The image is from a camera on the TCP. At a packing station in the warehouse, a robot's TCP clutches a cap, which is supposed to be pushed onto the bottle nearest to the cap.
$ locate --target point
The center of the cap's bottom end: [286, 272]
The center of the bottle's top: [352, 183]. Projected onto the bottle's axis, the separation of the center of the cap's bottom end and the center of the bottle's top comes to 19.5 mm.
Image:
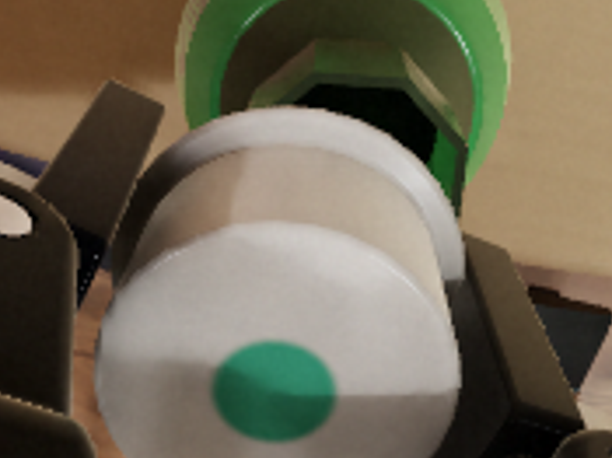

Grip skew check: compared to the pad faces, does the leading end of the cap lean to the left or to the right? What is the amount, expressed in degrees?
Right, 2 deg
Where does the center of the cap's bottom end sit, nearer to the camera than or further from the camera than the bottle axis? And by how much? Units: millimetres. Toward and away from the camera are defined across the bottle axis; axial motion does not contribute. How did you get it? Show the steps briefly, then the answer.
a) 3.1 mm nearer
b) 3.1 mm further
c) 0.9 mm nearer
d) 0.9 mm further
Leading end at [286, 272], bottle at [352, 183]
Gap along the axis ≈ 19.5 mm
Pushed straight on, it lands at [294, 205]
Its miss has a component of 23.6 px further from the camera
Scale that way ≈ 7.69 px/mm
Offset = 23.6 / 7.69 = 3.1 mm
Final answer: b
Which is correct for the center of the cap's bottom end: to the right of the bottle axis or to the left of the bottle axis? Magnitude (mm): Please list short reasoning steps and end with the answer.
Leading end at [286, 272], bottle at [352, 183]
Gap along the axis ≈ 19.5 mm
Pushed straight on, it lands at [294, 205]
Its miss has a component of 58.1 px to the left
Scale that way ≈ 8.32 px/mm
Offset = 58.1 / 8.32 = 7.0 mm
Final answer: Left, 7.0 mm
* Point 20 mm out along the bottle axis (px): [356, 248]
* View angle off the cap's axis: 25 deg
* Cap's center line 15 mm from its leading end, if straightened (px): [278, 342]
